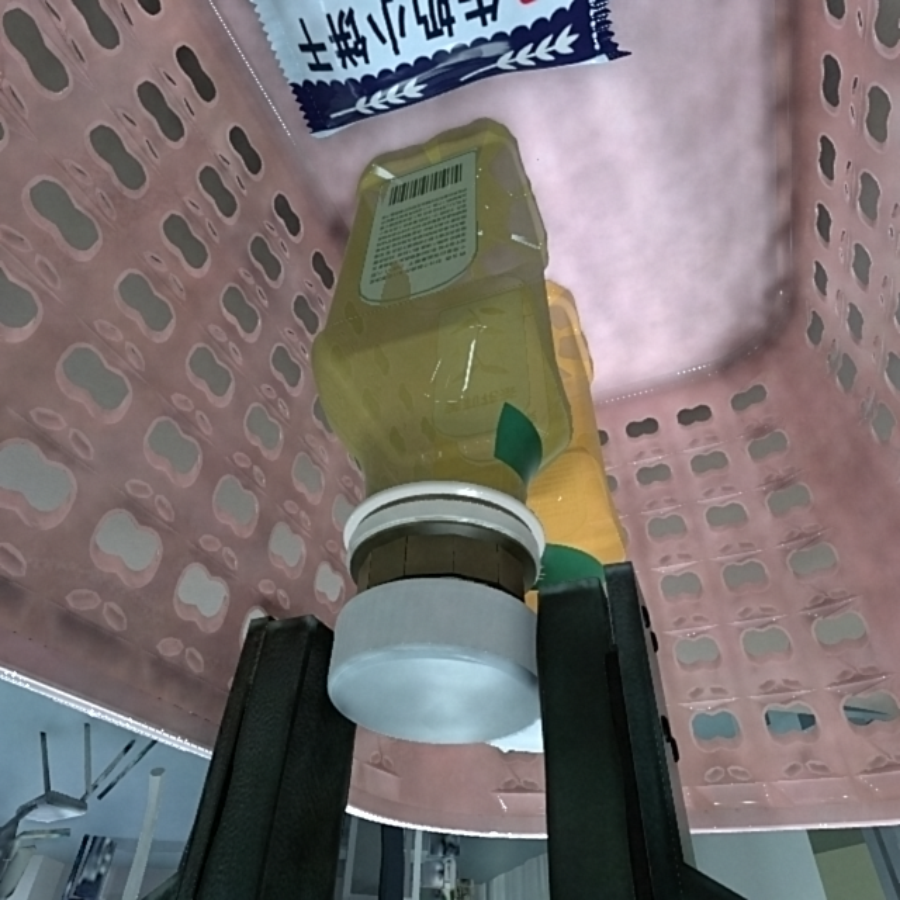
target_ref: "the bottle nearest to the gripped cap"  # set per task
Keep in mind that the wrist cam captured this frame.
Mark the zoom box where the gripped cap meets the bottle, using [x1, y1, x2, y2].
[270, 450, 600, 780]
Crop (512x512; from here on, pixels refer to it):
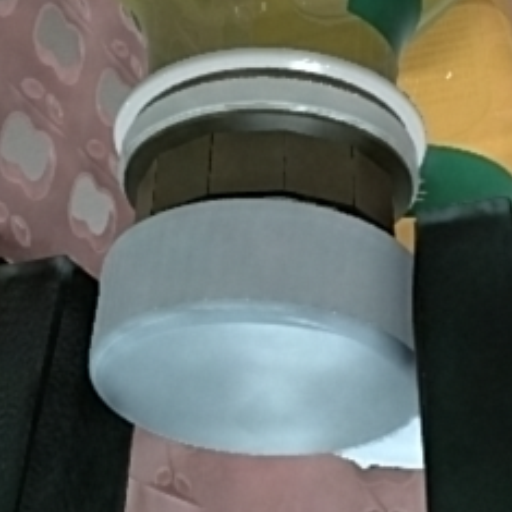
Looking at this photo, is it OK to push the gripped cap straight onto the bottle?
No. Tilt the gripped cap's back end 5° away from the viewer, pivoting on its leading end. Move the gripped cap 1.7 mm away from the viewer. Then push it straight on.
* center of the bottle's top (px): (265, 256)
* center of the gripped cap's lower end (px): (264, 288)
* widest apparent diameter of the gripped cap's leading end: 326 px
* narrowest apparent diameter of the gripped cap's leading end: 162 px
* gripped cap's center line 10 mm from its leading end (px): (259, 370)
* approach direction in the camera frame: [0.03, -0.76, 0.65]
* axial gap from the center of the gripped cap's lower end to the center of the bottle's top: 4.9 mm
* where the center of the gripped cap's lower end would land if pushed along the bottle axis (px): (266, 250)
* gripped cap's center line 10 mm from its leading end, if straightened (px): (261, 372)
